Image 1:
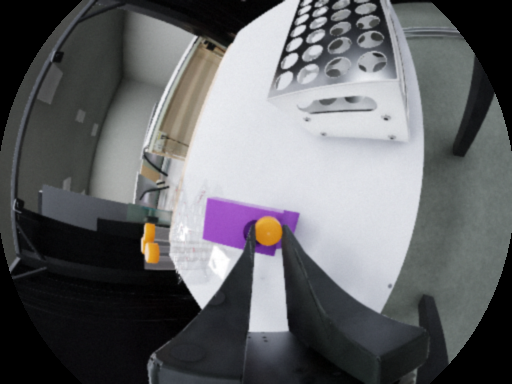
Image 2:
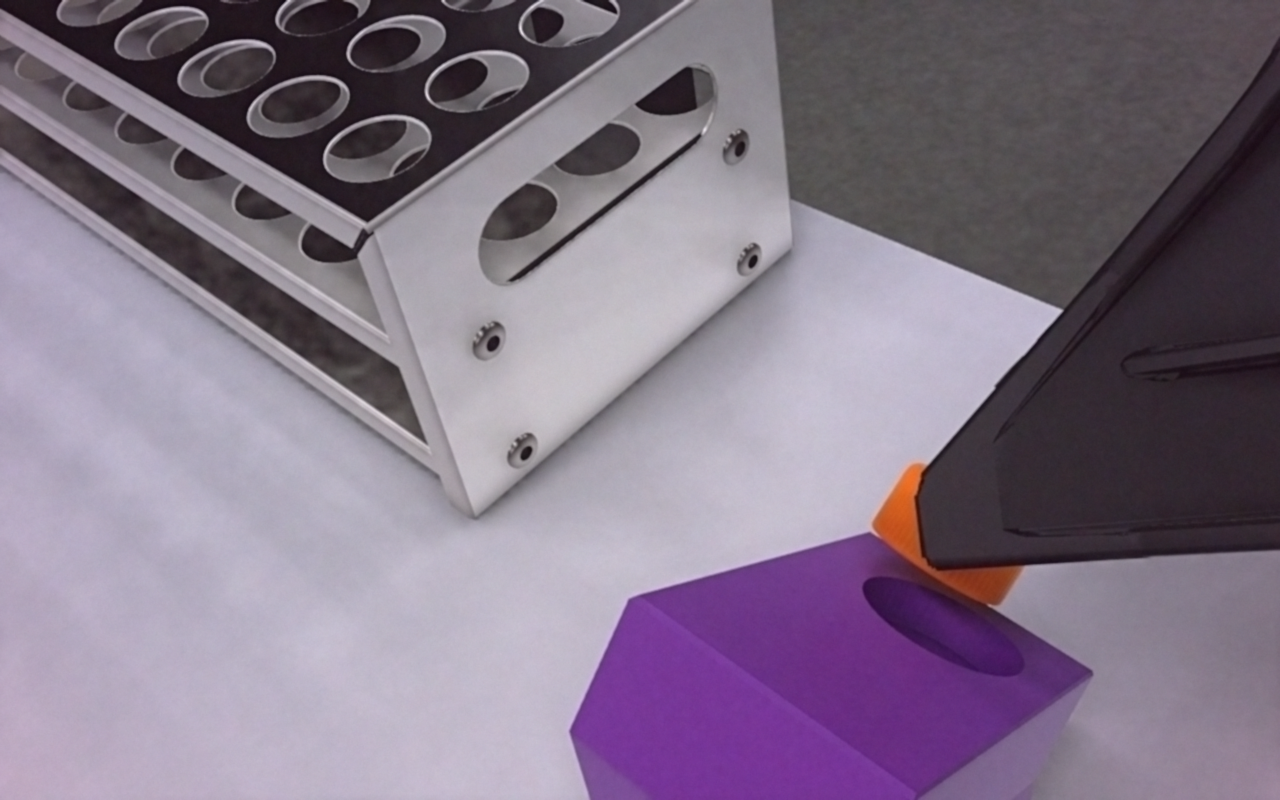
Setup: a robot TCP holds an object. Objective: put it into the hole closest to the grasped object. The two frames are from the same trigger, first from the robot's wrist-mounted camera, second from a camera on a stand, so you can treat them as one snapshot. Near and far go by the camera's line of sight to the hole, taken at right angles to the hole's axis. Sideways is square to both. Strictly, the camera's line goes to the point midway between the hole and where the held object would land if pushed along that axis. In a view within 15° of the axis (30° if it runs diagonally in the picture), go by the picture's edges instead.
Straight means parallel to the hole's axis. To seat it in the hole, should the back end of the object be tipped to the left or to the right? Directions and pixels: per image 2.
left
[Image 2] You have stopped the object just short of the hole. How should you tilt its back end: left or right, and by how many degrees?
Left, 5°
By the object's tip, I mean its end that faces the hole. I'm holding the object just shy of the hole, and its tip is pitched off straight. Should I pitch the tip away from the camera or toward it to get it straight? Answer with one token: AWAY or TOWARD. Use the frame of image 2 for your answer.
AWAY
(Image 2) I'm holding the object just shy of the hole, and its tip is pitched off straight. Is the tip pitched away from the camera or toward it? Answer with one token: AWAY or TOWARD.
TOWARD
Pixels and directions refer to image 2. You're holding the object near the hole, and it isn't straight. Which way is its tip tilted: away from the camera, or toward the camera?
toward
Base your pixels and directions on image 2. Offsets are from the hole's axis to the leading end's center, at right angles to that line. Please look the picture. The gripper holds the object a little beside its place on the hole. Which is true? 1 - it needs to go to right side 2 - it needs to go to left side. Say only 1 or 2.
1
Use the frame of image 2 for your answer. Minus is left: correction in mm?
4.7 mm
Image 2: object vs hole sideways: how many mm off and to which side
4.7 mm, left
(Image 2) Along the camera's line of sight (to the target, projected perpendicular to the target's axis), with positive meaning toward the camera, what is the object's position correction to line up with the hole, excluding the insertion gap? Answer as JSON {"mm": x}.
{"mm": 9.6}
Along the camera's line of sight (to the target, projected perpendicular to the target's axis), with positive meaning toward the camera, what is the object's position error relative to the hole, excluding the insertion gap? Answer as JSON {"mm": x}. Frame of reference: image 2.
{"mm": -9.6}
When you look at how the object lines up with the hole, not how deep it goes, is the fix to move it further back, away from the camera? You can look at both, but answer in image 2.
No
